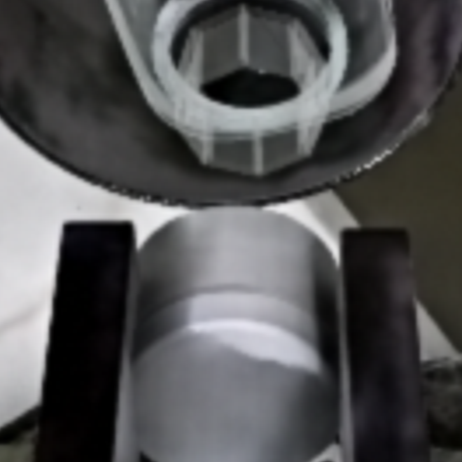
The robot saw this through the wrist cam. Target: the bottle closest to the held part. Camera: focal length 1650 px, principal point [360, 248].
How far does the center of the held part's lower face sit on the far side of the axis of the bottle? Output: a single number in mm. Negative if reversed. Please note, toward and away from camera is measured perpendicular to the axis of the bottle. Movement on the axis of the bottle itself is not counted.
+3.3

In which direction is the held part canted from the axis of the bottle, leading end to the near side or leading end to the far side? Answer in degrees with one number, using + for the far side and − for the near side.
+2

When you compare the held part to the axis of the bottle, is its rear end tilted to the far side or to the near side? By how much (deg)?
near side, 2°
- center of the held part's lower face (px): [234, 285]
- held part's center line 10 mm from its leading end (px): [233, 349]
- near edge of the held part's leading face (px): [234, 202]
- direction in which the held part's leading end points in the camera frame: [-0.05, -0.65, 0.76]
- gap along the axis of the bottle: 25.0 mm
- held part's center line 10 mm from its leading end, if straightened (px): [234, 352]
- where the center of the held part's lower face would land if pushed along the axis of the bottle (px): [234, 140]
